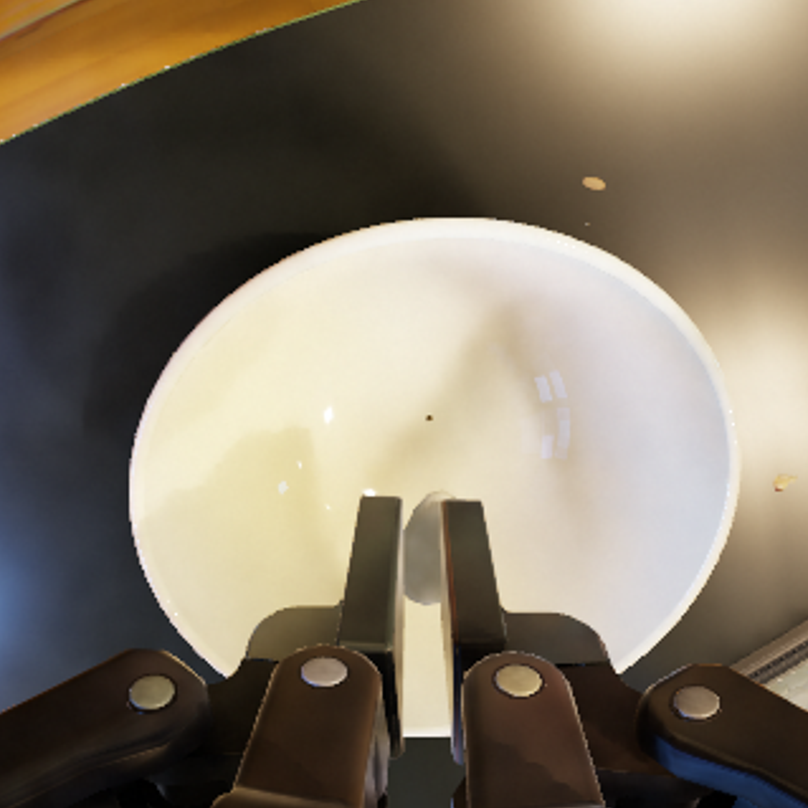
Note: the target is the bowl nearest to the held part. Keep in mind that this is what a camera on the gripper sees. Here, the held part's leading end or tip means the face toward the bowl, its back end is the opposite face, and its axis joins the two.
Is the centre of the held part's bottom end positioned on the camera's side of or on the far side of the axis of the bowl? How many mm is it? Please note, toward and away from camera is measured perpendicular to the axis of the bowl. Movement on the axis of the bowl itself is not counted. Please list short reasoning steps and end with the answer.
Leading end at (431, 546), bowl at (449, 539)
Gap along the axis ≈ 7.9 mm
Pushed straight in, it lands at (426, 519)
Its miss has a component of 23.6 px towards the camera
Scale that way ≈ 4.51 px/mm
Offset = 23.6 / 4.51 = 5.2 mm
Answer: camera's side, 5.2 mm
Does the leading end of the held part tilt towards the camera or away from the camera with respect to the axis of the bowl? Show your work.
Leading end at (431, 546)
10 mm back along its center line: (438, 569)
If it were straight, that would be at (438, 584)
The difference has a component of 13.2 px towards the camera
At about 4.91 px/mm, that's 13.2 / 4.91 = 2.7 mm
Its back end leans asin(2.7 / 10) = 16° that way, so its leading end points away from the camera
Answer: away
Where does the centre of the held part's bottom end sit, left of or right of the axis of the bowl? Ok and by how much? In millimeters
left, 3.2 mm
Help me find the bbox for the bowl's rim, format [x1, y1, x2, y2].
[142, 240, 730, 731]
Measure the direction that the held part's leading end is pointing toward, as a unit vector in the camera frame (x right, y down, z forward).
[-0.15, -0.01, 0.99]
